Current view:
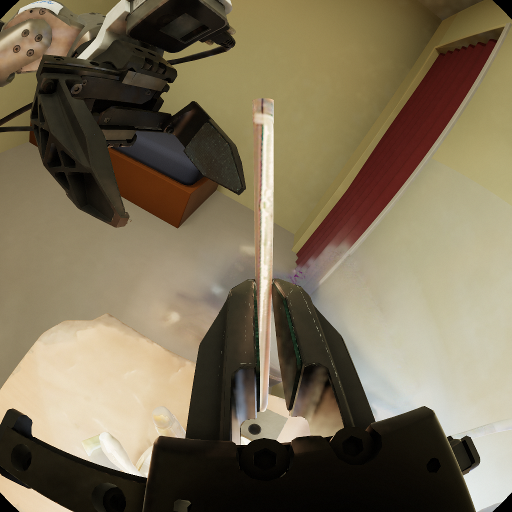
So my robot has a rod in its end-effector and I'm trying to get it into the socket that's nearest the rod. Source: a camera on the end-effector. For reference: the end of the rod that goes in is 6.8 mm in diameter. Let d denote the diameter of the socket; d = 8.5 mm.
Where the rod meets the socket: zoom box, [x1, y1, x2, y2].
[210, 350, 310, 450]
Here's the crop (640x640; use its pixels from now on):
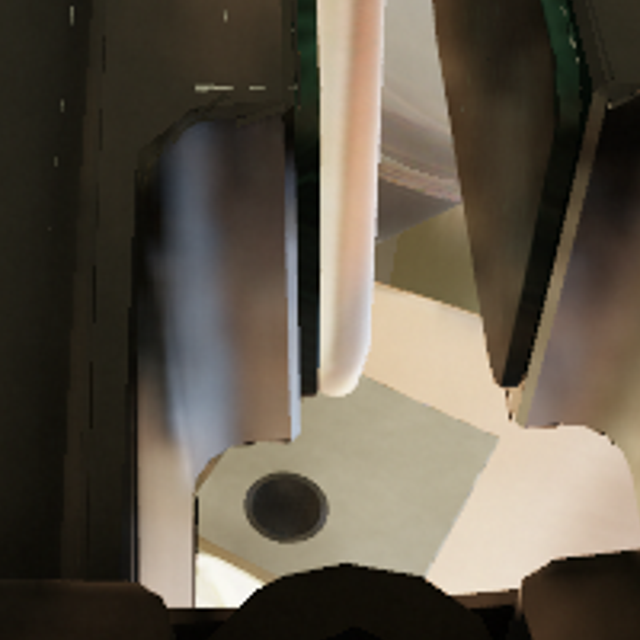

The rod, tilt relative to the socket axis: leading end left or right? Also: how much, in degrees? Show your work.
Leading end at (335, 377)
50 mm back along its center line: (339, 96)
If it were straight, that would be at (435, 98)
The difference has a component of 91.3 px left
At about 11.85 px/mm, that's 91.3 / 11.85 = 7.7 mm
Its back end leans asin(7.7 / 50) = 9° that way, so its leading end points right
So: 9 degrees right

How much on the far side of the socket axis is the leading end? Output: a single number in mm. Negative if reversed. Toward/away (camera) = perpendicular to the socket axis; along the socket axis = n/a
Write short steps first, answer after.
Leading end at (335, 377), socket at (286, 507)
Gap along the axis ≈ 31.8 mm
Pushed straight in, it lands at (290, 493)
Its miss has a component of 14.6 px to the far side
Scale that way ≈ 6.92 px/mm
Offset = 14.6 / 6.92 = 2.1 mm
So: +2.1

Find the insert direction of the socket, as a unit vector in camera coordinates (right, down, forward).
[-0.15, 0.90, 0.41]

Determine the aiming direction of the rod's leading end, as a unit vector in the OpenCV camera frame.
[0.01, 0.91, 0.41]
